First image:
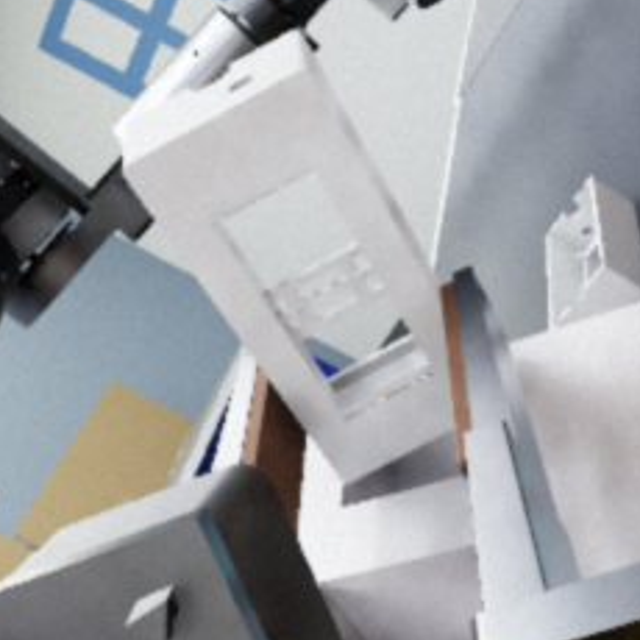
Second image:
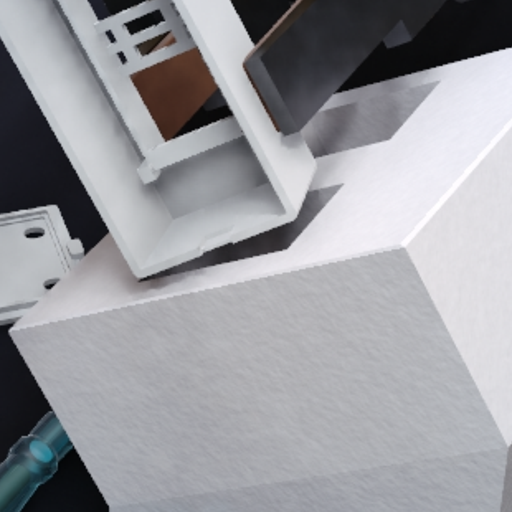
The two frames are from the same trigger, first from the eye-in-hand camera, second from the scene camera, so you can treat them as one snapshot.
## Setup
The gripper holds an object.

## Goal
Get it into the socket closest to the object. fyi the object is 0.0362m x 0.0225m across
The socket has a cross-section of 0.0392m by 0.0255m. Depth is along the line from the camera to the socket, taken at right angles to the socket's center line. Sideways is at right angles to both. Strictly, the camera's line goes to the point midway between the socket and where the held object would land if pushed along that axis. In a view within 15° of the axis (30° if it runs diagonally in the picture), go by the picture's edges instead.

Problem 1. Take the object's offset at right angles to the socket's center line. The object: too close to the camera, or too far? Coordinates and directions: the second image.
Too close

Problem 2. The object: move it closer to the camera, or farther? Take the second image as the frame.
Farther

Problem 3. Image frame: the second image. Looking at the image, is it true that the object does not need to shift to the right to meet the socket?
No
